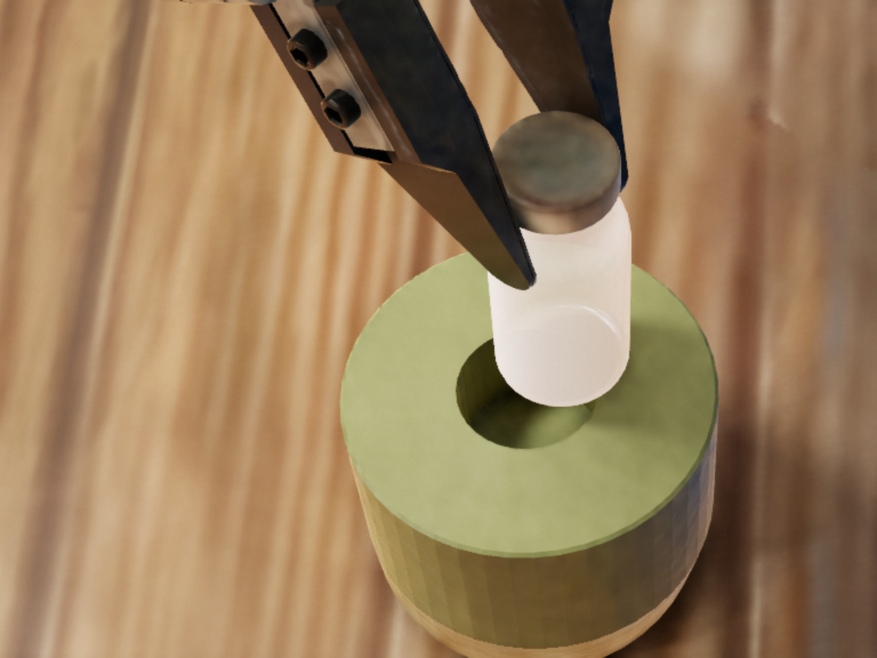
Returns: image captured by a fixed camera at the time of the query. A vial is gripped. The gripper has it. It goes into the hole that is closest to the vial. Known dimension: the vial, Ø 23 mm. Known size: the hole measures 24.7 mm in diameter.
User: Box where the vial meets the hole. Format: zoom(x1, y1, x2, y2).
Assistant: zoom(370, 20, 820, 470)
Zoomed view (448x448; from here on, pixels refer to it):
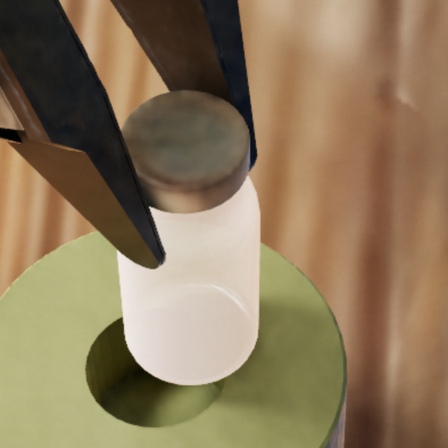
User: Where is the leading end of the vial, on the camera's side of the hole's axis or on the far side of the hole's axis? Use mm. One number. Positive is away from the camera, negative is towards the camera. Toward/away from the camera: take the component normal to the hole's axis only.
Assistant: 4.3
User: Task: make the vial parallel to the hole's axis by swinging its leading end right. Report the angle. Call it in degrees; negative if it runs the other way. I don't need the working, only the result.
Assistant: 1.2
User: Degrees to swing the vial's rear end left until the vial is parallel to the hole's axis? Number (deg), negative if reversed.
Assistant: 1.2
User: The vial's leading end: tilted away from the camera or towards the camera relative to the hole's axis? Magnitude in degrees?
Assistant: away, 0.3°
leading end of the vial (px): [191, 333]
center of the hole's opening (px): [156, 366]
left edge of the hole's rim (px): [85, 372]
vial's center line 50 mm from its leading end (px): [184, 144]
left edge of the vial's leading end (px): [125, 338]
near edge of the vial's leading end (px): [196, 389]
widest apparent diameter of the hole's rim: 143 px
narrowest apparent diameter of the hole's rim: 118 px
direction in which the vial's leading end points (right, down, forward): [0.08, 0.58, 0.81]
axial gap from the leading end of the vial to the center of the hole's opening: 2.8 mm
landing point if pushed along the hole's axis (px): [192, 342]
